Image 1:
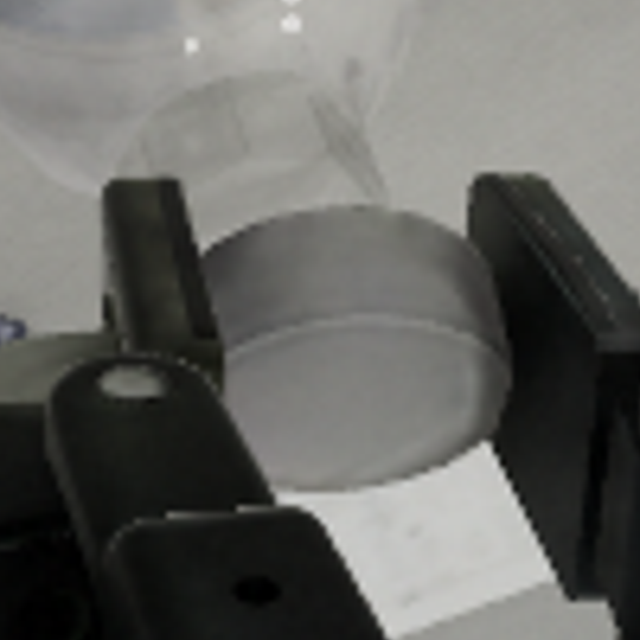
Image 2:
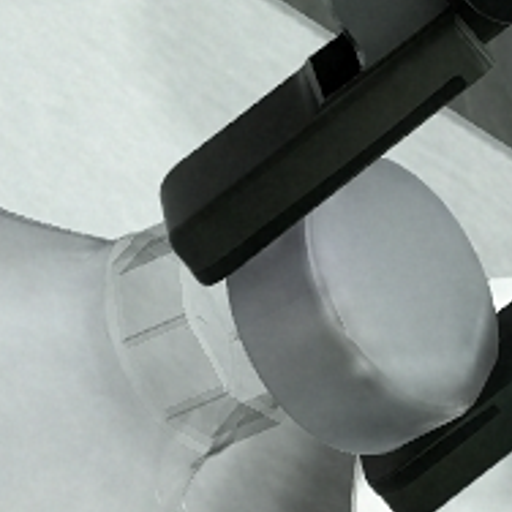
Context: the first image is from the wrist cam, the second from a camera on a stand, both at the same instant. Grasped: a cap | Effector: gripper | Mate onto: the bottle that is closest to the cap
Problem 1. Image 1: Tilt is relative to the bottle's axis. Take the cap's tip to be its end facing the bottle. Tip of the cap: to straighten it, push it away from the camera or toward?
Away
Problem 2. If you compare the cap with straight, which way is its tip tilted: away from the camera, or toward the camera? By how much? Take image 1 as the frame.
Toward the camera, 4 degrees
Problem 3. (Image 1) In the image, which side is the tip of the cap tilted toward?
Right
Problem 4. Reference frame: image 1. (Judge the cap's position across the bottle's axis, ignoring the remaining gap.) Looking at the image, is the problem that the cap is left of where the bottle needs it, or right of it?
It's right of it.
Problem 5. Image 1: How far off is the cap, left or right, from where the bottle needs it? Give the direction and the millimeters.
3.6 mm right
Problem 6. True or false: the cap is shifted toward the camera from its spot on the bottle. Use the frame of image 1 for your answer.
False
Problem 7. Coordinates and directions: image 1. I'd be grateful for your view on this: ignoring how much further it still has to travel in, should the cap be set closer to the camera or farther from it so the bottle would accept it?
closer
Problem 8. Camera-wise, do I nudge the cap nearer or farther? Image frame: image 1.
nearer
